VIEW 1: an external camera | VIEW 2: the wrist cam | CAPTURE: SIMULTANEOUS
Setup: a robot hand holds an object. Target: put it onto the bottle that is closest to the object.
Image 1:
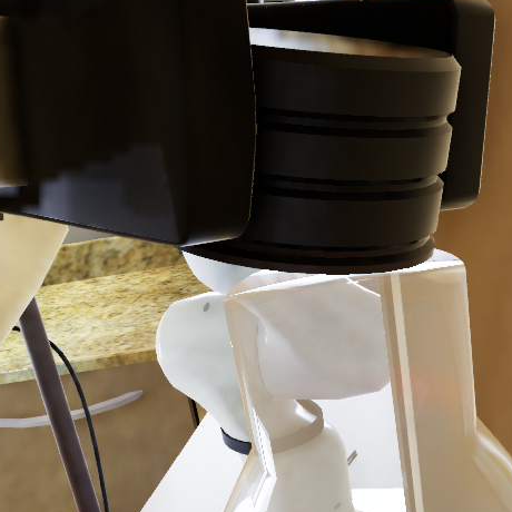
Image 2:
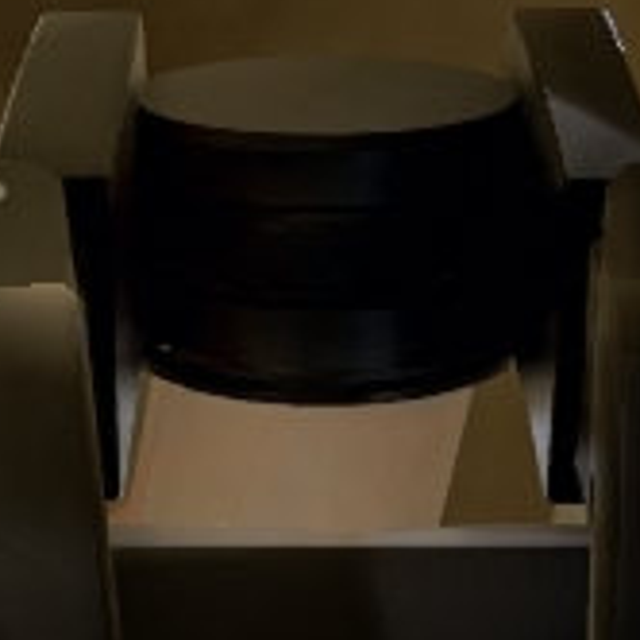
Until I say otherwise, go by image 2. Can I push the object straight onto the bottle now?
No. Tilt the object's top 12 degrees right and 7 degrees towards the camera, pivoting on its leading end. Move the object 7 mm away from the camera. Then push it straight on.

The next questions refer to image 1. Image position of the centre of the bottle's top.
(343, 283)

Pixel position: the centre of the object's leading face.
(293, 236)

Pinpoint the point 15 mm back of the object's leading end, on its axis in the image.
(305, 83)

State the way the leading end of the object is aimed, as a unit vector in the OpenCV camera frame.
[-0.09, 0.88, 0.47]

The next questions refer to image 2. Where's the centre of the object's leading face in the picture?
(325, 340)

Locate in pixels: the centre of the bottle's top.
(318, 349)

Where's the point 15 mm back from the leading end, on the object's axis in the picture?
(324, 143)

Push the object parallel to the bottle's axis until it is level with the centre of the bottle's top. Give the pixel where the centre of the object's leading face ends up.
(314, 389)

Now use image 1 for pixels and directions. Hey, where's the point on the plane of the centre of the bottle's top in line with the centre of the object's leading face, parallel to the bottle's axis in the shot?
(299, 274)

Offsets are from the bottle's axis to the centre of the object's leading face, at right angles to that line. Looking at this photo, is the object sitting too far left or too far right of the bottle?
It's sitting too far left.

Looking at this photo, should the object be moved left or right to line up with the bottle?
It should be moved right.
